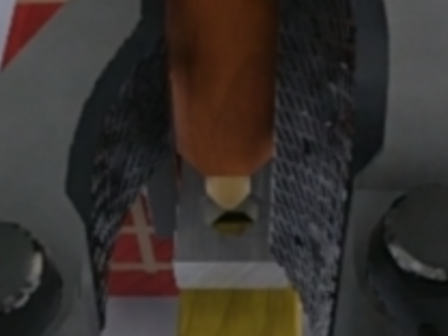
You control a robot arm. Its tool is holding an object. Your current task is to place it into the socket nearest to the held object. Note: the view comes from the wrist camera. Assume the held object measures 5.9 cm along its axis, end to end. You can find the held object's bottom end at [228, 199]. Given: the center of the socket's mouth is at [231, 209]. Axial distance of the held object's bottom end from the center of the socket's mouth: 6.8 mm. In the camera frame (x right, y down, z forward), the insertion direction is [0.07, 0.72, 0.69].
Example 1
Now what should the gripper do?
Tilt the object's tail end 3° left and 3° away from the camera, pivoting on its leading end. Shift the object 3 mm away from the camera. Then slide it straight in.
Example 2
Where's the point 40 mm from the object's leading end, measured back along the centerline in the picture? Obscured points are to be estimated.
[225, 15]
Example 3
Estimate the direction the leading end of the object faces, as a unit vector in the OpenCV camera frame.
[0.01, 0.68, 0.73]
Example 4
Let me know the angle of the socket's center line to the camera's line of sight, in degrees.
34°
